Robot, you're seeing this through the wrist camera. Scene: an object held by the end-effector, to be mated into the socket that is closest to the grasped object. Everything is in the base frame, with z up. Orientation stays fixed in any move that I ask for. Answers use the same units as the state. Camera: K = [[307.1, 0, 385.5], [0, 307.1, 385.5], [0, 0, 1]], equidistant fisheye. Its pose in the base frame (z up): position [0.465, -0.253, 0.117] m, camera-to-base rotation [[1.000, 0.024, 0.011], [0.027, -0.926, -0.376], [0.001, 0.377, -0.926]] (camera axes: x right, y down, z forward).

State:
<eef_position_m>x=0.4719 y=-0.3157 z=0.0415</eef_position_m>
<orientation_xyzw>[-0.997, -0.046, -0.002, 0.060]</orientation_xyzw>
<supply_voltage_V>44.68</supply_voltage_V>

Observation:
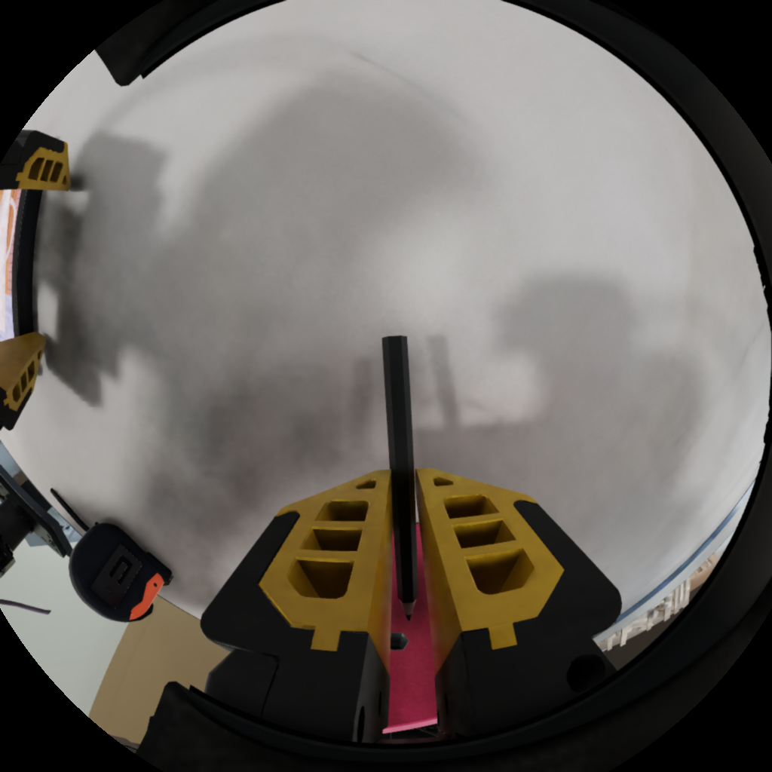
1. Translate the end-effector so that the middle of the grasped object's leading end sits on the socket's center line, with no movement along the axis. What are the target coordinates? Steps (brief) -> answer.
Now at x=0.4719 y=-0.3157 z=0.0415
Move by x=-0.0042 y=0.0000 z=0.0064
x: 0.4719 - 0.0042 = 0.4677
y: -0.3157 + 0.0000 = -0.3157
z: 0.0415 + 0.0064 = 0.0479
Final answer: x=0.4677 y=-0.3157 z=0.0479
